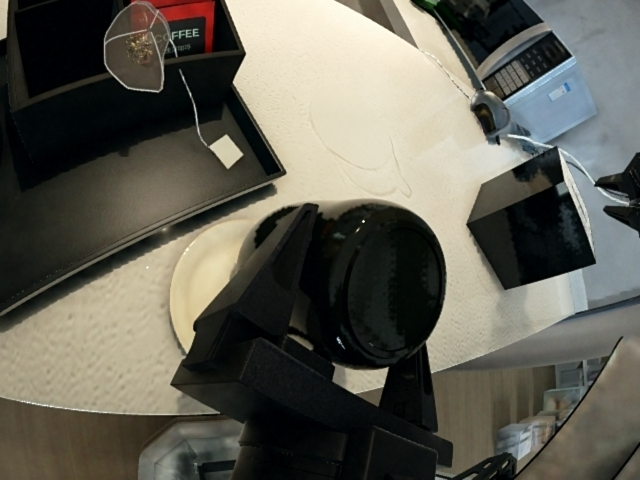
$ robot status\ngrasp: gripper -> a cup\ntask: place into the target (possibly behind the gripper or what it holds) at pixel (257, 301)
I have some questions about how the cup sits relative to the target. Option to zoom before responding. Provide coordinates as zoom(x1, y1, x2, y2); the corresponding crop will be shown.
zoom(90, 150, 420, 480)
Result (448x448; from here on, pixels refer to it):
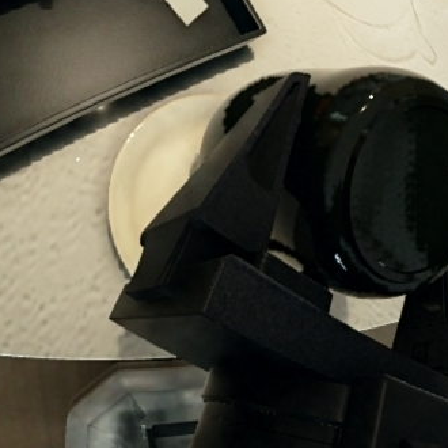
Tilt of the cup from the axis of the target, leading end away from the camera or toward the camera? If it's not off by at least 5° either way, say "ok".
away
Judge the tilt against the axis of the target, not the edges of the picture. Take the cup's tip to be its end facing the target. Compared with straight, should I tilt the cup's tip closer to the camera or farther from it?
Closer to the camera.
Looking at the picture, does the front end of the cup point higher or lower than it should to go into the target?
higher
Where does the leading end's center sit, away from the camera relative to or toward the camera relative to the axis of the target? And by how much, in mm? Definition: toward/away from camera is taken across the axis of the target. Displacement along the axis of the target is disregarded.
29.5 mm away
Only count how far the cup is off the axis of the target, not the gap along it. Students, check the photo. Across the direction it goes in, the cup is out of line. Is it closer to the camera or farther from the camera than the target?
Farther
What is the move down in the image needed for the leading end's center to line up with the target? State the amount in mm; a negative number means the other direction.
6.4
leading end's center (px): (287, 165)
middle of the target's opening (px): (227, 205)
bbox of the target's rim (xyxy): [115, 99, 321, 314]
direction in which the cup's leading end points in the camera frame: [-0.50, 0.00, 0.87]
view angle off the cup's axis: 27°
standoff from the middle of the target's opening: 17.9 mm
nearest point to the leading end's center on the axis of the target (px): (240, 200)
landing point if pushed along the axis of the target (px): (271, 172)
